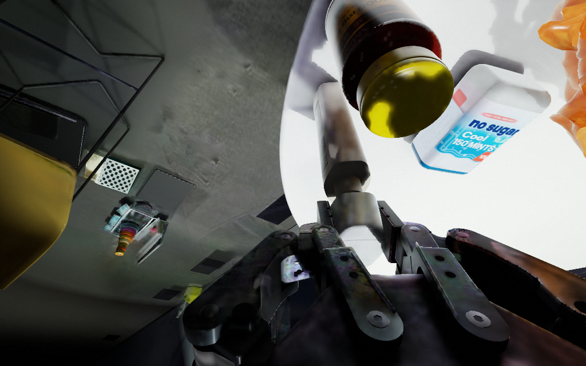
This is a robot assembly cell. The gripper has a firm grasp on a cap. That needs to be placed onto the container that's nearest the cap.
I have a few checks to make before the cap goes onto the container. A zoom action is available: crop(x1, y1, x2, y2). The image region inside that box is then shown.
crop(310, 180, 410, 280)
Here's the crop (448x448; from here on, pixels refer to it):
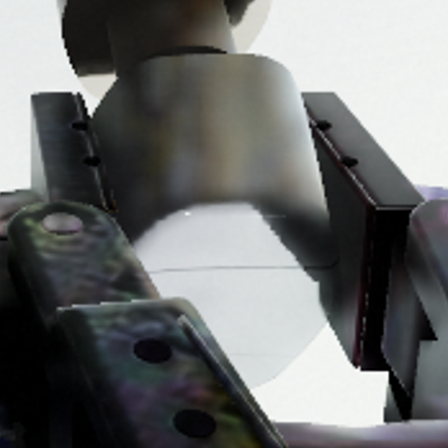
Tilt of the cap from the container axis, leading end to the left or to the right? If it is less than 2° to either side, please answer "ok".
ok
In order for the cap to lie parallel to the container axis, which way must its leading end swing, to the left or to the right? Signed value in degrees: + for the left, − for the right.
1
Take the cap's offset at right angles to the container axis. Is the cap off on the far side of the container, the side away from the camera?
No
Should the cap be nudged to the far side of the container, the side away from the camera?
Yes
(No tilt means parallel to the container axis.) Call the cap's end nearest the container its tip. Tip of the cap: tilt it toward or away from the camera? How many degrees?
Toward, 5°
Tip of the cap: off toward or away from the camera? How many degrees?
Away, 5°
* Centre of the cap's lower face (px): [188, 164]
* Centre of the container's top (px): [181, 83]
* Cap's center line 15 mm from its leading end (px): [206, 258]
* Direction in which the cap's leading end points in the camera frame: [0.00, -0.71, 0.70]
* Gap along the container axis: 15 mm
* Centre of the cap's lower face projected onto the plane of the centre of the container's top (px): [169, 77]
